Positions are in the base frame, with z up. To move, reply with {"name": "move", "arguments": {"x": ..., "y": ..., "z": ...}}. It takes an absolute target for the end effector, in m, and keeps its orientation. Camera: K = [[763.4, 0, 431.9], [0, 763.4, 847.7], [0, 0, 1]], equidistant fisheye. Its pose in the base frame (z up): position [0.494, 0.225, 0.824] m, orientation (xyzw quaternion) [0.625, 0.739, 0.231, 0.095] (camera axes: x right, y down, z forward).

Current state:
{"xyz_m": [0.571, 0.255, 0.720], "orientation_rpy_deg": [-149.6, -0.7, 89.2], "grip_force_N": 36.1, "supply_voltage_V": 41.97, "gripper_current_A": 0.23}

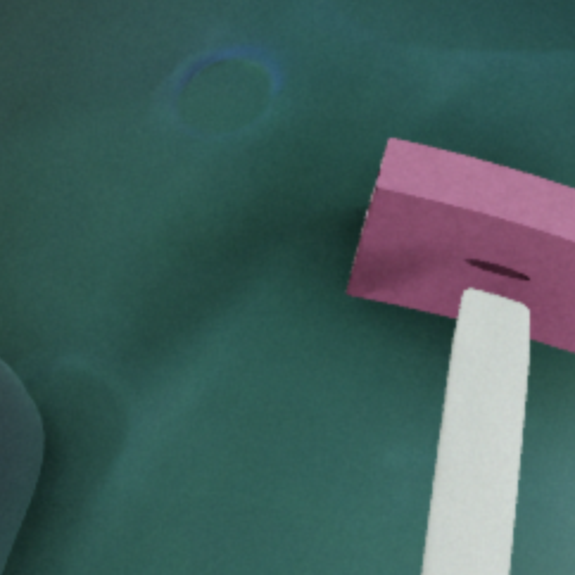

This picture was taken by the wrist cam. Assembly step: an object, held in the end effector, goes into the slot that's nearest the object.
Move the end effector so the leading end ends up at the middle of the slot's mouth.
{"name": "move", "arguments": {"x": 0.557, "y": 0.257, "z": 0.698}}

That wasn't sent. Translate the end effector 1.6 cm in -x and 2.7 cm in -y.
{"name": "move", "arguments": {"x": 0.555, "y": 0.228, "z": 0.720}}
